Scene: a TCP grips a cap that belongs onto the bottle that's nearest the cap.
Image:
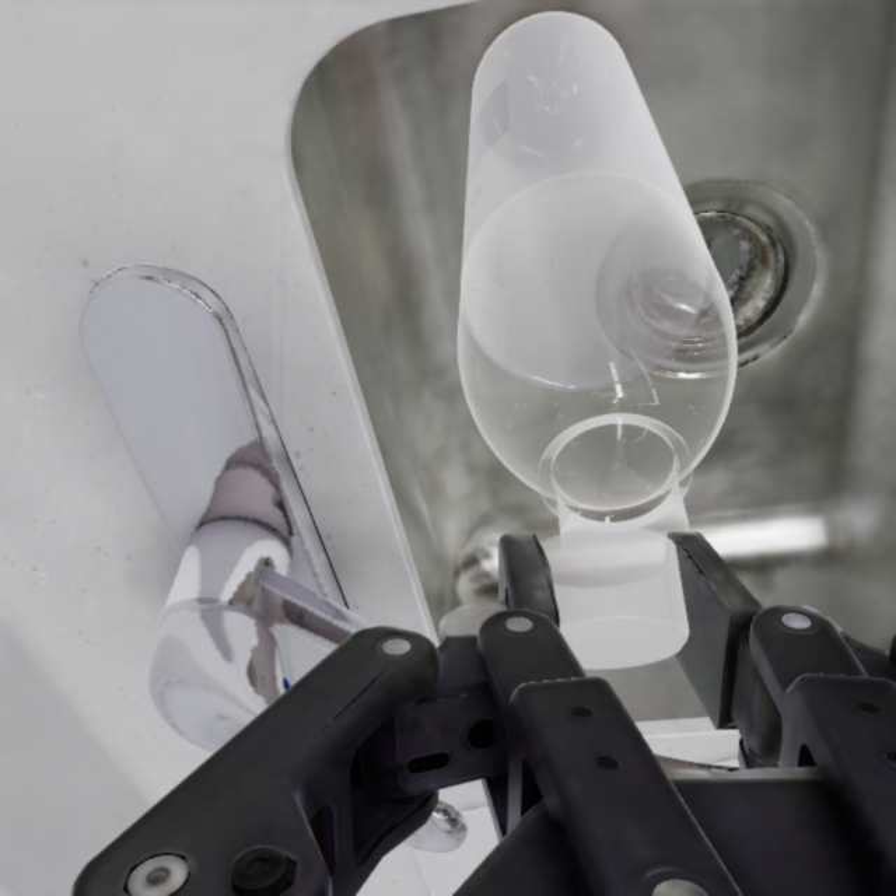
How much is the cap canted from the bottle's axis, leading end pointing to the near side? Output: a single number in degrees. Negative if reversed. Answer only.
19
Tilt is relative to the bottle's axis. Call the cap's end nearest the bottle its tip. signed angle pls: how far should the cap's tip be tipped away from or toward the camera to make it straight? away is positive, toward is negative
+19°
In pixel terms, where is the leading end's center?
(600, 559)
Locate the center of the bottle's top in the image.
(615, 479)
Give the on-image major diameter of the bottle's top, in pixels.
155
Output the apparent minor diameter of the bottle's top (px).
113
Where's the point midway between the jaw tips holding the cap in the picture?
(596, 575)
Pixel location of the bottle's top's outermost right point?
(693, 468)
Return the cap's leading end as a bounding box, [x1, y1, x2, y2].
[526, 525, 677, 587]
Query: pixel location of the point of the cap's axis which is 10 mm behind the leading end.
(605, 607)
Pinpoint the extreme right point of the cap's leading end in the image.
(677, 551)
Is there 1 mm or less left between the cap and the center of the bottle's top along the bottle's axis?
No
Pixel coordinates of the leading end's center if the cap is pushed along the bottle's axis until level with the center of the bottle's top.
(590, 482)
